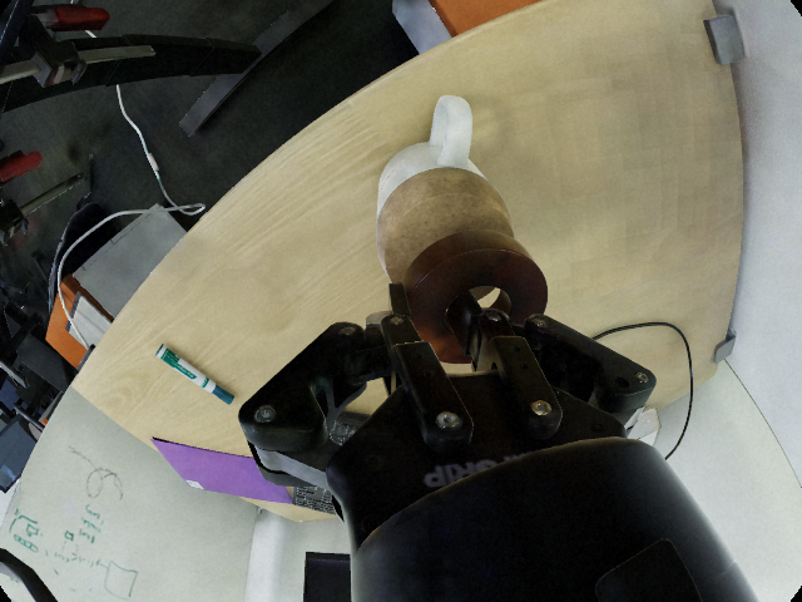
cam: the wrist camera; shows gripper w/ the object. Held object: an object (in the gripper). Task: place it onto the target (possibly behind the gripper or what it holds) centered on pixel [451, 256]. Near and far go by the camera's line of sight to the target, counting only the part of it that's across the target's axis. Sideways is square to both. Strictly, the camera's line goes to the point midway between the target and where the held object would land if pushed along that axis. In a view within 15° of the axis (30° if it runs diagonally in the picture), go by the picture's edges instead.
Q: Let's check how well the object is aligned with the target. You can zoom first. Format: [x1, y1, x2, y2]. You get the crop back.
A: [310, 120, 570, 380]
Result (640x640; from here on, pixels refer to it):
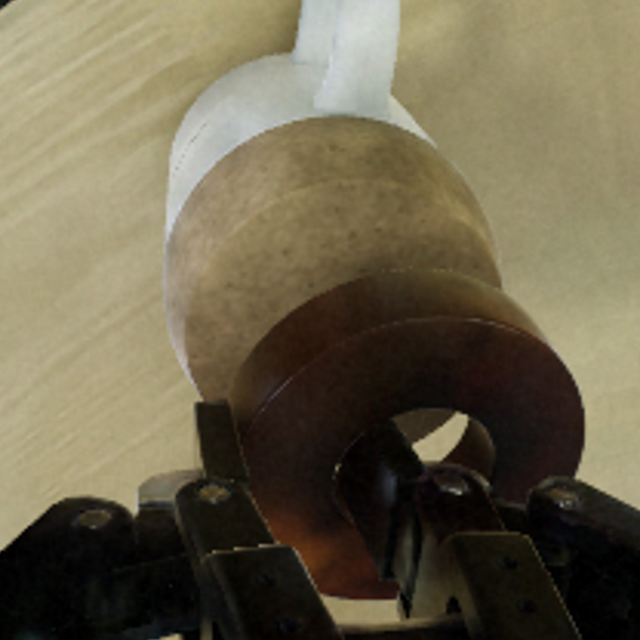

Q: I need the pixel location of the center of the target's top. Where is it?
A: (347, 334)

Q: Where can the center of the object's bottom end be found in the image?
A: (393, 421)

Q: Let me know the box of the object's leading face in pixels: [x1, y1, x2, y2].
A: [221, 266, 553, 543]

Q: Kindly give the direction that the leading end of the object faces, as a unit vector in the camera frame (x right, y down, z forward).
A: [-0.09, -0.63, 0.77]

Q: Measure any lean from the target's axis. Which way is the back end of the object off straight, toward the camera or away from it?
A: Away from the camera, by 3.2°.

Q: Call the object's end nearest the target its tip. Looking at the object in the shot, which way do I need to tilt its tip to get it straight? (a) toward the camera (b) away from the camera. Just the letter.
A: b

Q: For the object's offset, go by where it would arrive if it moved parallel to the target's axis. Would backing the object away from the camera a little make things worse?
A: Yes

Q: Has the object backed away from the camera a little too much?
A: Yes

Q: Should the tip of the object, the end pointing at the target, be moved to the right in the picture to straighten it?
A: Yes

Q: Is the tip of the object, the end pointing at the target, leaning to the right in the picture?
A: No
